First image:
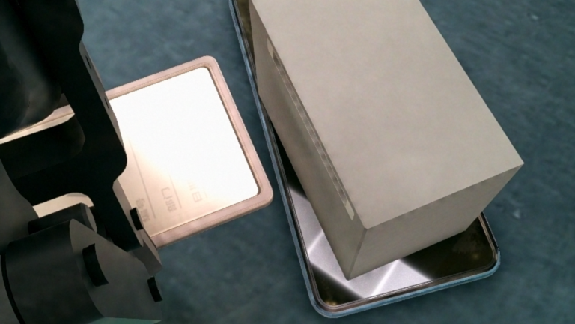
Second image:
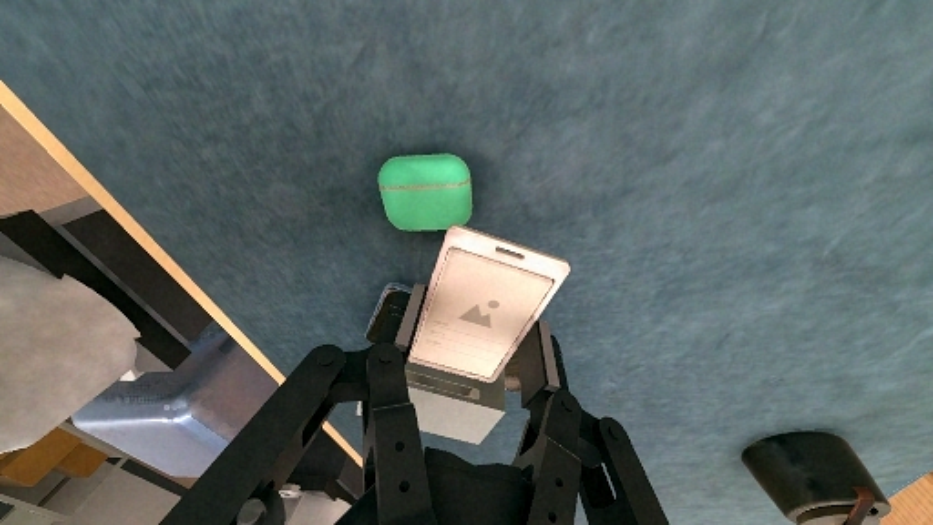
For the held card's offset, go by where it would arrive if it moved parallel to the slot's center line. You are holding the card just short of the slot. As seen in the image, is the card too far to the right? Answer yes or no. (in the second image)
Yes
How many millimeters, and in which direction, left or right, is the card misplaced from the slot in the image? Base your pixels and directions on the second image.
7.7 mm, right
